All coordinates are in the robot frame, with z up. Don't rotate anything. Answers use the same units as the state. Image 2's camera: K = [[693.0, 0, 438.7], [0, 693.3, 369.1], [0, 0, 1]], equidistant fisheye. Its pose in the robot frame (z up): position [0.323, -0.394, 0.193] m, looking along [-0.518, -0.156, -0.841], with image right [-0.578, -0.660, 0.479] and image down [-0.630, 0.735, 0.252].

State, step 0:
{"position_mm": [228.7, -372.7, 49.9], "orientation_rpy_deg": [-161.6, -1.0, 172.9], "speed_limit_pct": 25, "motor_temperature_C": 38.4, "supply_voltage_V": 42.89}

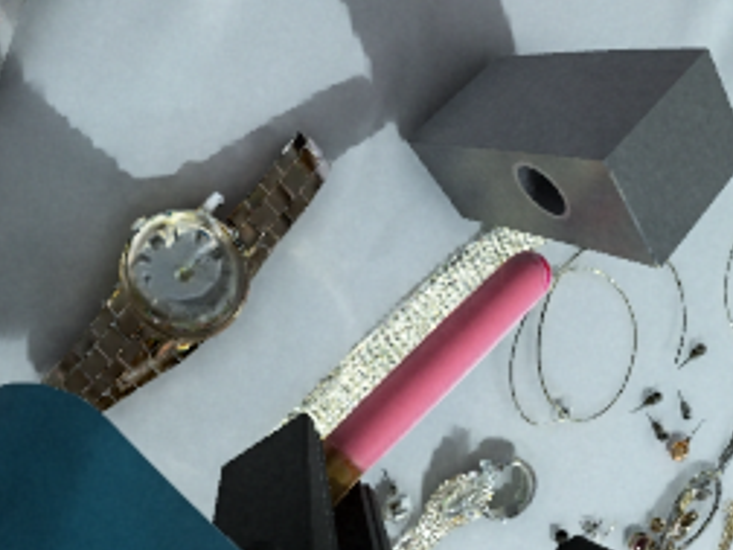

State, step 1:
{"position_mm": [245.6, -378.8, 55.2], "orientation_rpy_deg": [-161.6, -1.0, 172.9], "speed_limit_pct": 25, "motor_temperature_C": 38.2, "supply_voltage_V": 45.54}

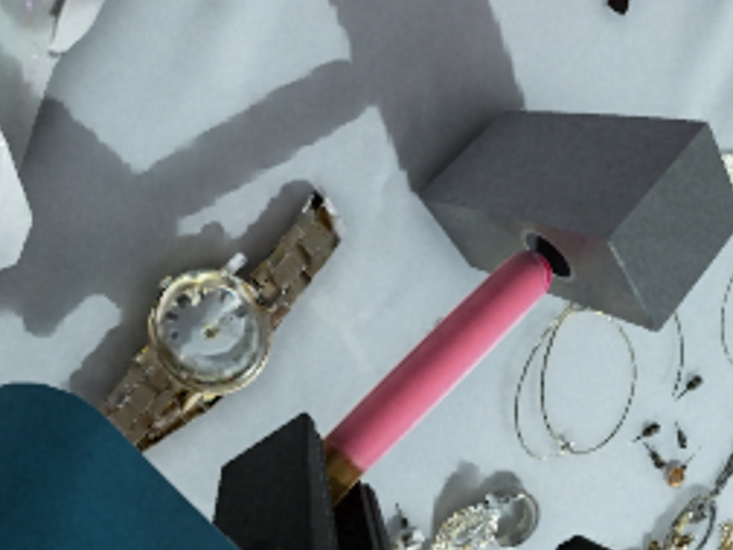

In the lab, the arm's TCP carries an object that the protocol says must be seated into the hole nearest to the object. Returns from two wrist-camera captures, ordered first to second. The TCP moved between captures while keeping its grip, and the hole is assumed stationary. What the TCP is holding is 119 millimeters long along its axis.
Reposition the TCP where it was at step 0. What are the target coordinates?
[228.7, -372.7, 49.9]
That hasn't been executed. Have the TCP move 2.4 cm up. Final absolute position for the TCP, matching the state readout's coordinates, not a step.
[245.6, -378.8, 79.2]
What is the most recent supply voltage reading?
45.54 V
